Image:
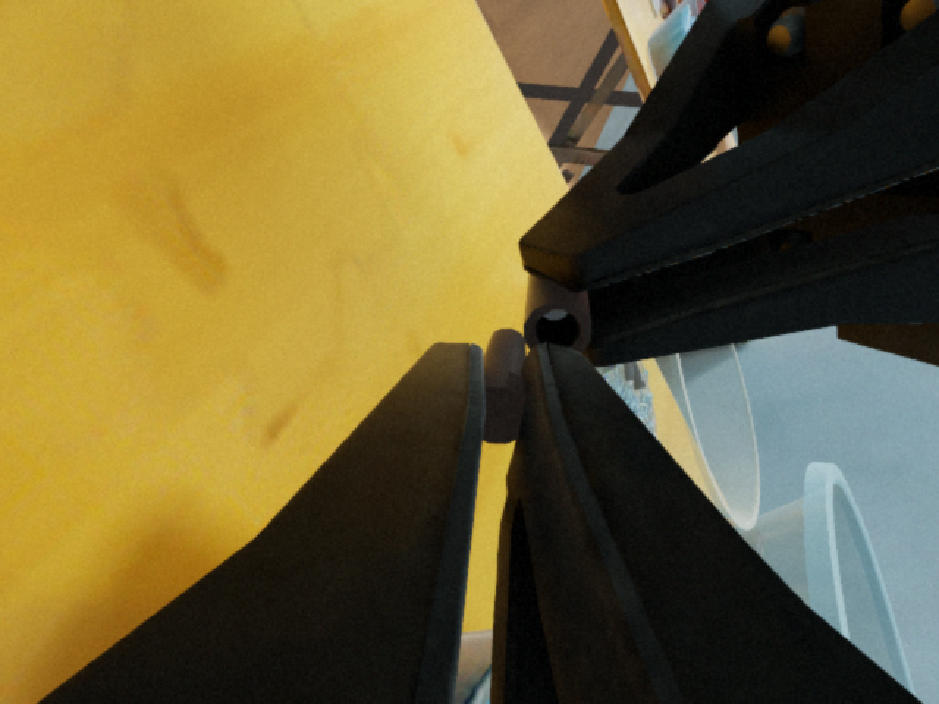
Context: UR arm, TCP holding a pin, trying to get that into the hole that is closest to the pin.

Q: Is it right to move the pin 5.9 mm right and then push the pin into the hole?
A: Not yet. Tilt the pin's tail end 4 degrees away from the camera, pivoting on its leading end. Then make that move, and push it straight in.

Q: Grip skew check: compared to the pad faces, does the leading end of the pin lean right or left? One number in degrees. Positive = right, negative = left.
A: +4
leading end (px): (507,345)
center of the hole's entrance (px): (556,333)
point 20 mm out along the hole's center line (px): (557,431)
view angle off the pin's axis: 26 degrees
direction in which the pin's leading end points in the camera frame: [0.12, -0.44, 0.89]
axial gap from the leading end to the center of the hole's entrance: 3.5 mm
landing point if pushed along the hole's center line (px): (509,331)
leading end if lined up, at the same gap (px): (557,346)
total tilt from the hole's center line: 4 degrees
